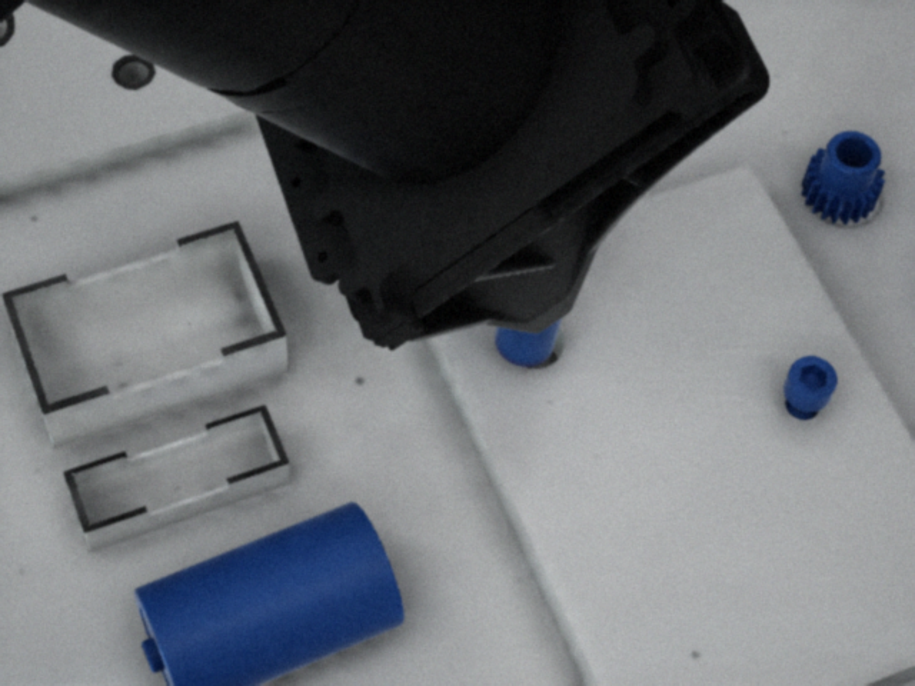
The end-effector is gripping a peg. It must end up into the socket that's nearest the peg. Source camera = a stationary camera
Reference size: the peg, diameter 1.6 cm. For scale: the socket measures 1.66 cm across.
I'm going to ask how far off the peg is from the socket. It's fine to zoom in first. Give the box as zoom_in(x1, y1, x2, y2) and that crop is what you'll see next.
zoom_in(450, 270, 600, 420)
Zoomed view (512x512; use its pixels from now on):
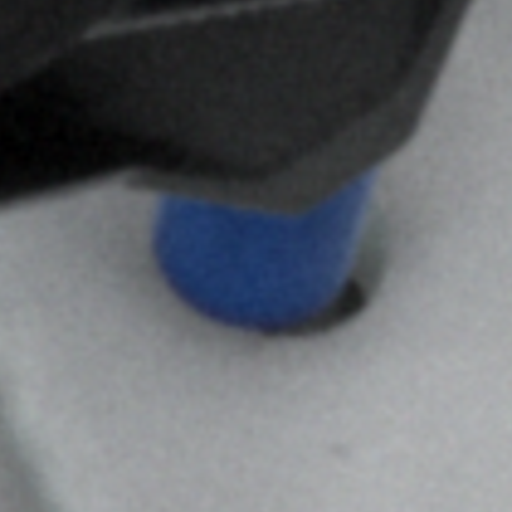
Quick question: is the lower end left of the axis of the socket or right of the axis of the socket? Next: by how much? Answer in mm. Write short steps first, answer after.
Lower end at (251, 245), socket at (282, 241)
Gap along the axis ≈ 2.9 mm
Pushed straight in, it lands at (249, 263)
Its miss has a component of 29.7 px left
Scale that way ≈ 12.76 px/mm
Offset = 29.7 / 12.76 = 2.3 mm
=> 2.3 mm left
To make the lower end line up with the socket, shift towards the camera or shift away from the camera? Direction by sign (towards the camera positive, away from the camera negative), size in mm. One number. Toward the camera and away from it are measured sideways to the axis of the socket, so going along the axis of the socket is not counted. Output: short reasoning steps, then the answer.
Lower end at (251, 245), socket at (282, 241)
Gap along the axis ≈ 2.9 mm
Pushed straight in, it lands at (249, 263)
Its miss has a component of 26.9 px towards the camera
Scale that way ≈ 10.97 px/mm
Offset = 26.9 / 10.97 = 2.5 mm
=> -2.5
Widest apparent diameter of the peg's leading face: 204 px
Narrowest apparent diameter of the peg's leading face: 171 px
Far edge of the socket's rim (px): (296, 150)
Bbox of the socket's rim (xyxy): [176, 149, 388, 334]
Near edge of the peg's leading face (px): (238, 331)
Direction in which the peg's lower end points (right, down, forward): [-0.10, 0.52, 0.85]
